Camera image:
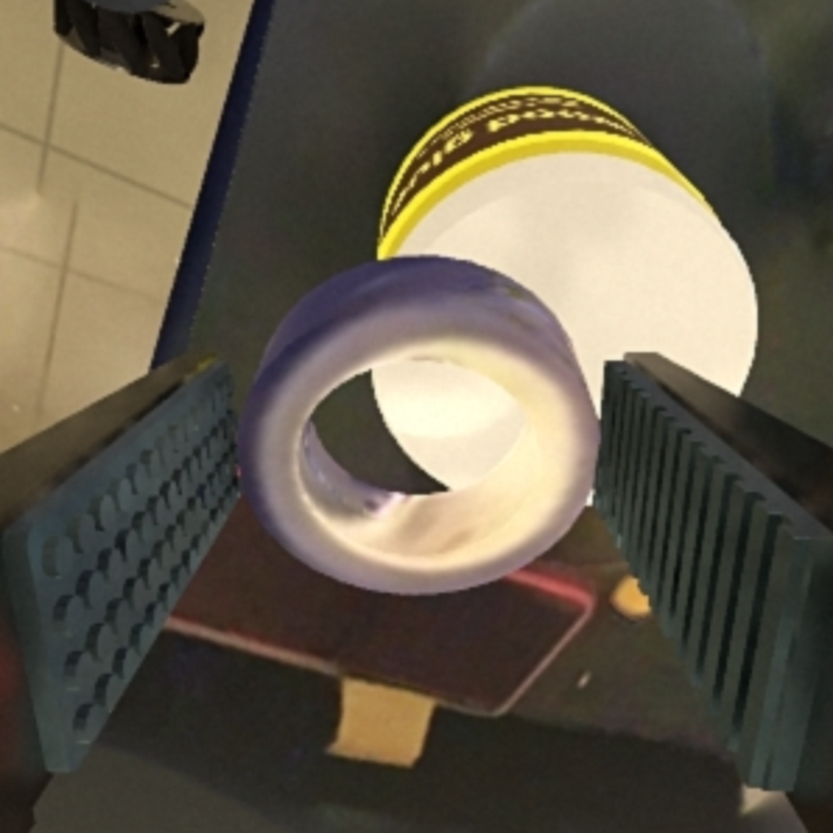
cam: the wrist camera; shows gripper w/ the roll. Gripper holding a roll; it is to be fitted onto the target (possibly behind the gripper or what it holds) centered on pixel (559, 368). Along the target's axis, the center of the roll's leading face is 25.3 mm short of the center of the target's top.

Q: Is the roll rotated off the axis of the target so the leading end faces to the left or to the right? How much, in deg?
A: left, 1°
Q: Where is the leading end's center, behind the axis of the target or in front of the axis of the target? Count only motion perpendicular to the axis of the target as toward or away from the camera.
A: in front
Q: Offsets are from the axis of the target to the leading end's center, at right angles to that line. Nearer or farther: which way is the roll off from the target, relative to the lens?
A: Nearer
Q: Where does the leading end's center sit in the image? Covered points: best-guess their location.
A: (417, 409)
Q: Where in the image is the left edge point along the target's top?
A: (376, 399)
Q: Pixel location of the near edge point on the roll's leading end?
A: (382, 255)
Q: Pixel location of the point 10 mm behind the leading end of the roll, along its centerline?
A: (417, 442)
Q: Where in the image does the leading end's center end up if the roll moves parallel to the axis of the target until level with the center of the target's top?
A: (418, 340)
